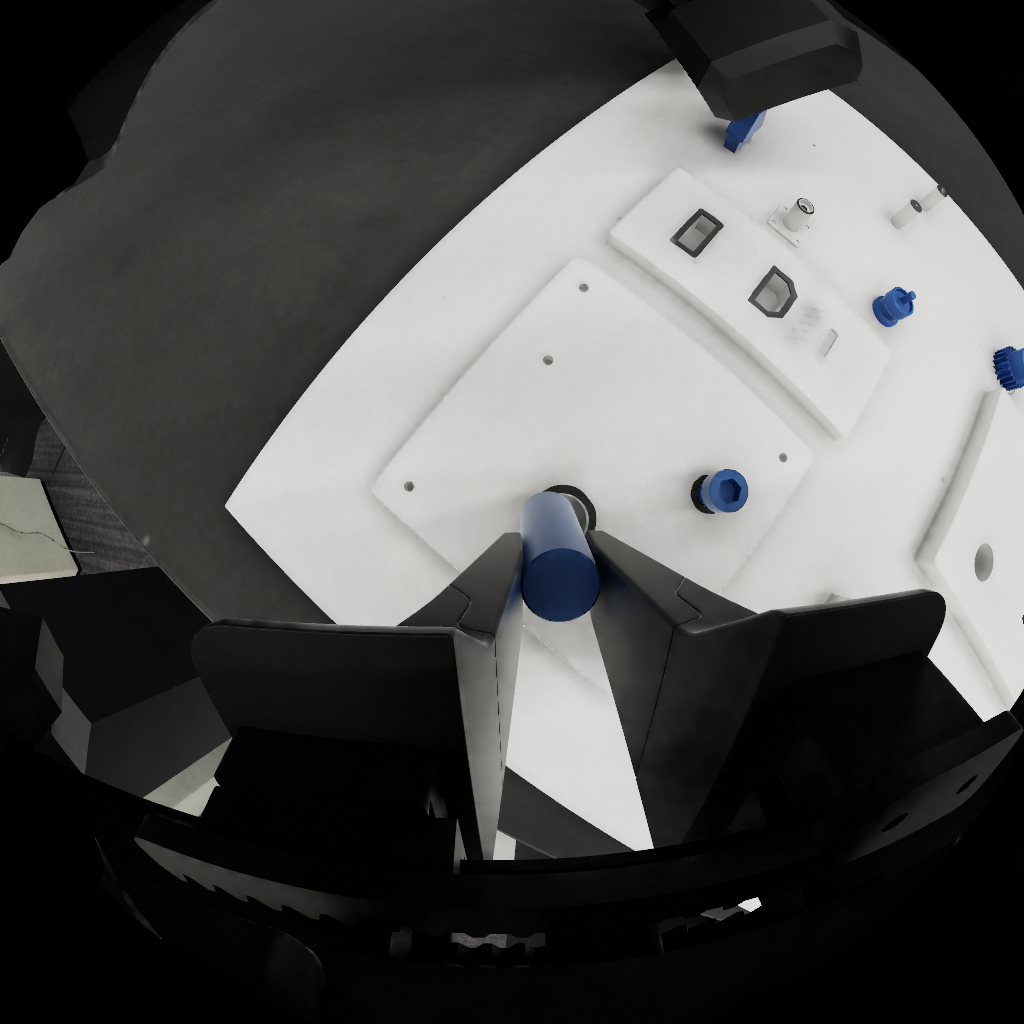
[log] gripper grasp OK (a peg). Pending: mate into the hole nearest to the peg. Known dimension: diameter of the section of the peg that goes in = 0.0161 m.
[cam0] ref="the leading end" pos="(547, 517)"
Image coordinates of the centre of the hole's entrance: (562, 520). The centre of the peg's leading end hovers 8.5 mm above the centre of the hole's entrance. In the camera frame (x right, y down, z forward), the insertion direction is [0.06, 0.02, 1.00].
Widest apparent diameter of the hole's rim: 55 px
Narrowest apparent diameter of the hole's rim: 54 px
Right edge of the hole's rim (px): (589, 520)
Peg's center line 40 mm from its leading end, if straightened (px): (550, 516)
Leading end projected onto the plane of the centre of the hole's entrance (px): (547, 517)
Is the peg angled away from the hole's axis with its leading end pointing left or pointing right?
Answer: Left
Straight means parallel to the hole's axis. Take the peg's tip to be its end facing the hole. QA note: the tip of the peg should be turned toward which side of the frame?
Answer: Right
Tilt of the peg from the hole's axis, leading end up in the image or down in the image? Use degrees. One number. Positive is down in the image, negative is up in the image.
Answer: -15.8
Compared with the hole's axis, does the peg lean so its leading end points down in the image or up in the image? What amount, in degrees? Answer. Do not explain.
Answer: Up, 15.8°
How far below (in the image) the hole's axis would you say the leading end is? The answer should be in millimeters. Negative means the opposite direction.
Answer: -0.9
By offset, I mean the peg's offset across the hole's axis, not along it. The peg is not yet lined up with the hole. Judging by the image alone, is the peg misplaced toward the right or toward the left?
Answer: Toward the left
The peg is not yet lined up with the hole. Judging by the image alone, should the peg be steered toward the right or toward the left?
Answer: Toward the right
